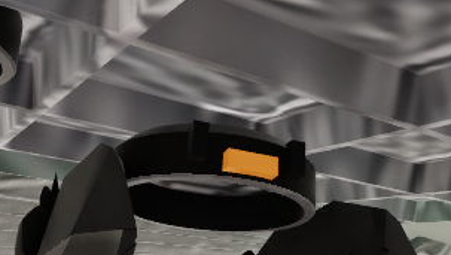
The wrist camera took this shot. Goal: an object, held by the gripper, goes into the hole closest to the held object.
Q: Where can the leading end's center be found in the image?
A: (214, 159)
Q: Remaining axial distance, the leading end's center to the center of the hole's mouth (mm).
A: 9 mm
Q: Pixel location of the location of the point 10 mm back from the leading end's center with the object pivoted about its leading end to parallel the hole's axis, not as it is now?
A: (210, 202)
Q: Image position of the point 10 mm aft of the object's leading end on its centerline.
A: (210, 201)
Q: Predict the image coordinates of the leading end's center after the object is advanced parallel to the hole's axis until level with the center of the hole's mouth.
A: (217, 120)
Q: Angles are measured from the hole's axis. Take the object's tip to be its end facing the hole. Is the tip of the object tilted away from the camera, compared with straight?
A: Yes
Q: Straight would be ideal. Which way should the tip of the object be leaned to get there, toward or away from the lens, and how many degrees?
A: Toward the lens, 8.1°
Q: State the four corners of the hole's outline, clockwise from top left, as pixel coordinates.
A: (44, 112), (129, 43), (407, 127), (264, 160)
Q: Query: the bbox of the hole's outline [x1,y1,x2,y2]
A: [44, 43, 407, 160]
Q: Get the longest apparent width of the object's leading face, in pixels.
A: 192
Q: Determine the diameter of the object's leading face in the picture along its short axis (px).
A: 66
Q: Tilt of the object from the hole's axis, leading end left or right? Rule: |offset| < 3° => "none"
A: none
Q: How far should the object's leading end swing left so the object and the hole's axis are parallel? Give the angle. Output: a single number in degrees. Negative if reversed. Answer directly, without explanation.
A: -0.6
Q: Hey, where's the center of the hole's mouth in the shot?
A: (217, 119)
